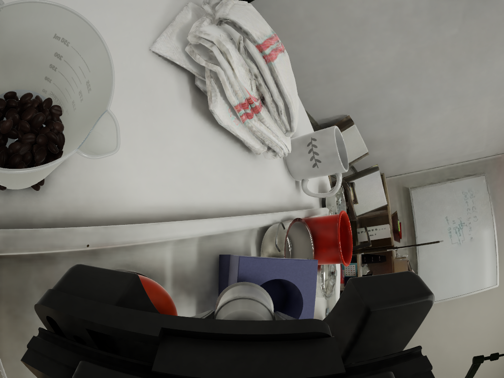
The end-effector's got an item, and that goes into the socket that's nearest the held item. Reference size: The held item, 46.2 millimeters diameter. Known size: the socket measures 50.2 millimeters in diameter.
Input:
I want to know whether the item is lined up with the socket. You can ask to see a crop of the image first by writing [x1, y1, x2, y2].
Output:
[100, 168, 310, 378]
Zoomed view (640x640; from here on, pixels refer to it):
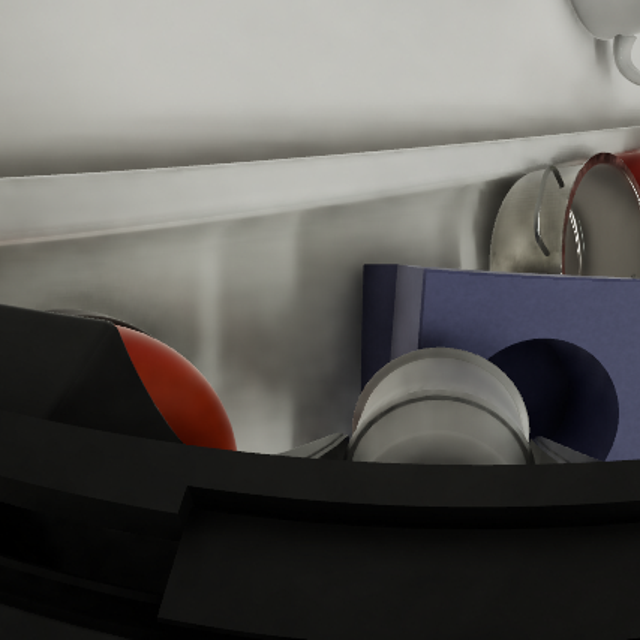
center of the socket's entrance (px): (539, 423)
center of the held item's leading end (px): (440, 430)
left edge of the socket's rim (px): (452, 430)
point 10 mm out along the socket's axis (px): (552, 431)
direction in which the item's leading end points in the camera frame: [-0.02, 0.27, 0.96]
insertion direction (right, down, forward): [-0.25, 0.23, 0.94]
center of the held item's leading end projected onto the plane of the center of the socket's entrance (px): (435, 425)
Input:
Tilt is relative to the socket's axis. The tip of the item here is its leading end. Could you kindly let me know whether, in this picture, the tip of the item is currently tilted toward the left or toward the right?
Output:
The tip is tilted toward the right.
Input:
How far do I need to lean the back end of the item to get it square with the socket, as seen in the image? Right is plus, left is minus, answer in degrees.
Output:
13°
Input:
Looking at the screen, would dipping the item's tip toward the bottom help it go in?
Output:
No
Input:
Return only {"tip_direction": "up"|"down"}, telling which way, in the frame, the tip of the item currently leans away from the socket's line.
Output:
{"tip_direction": "down"}
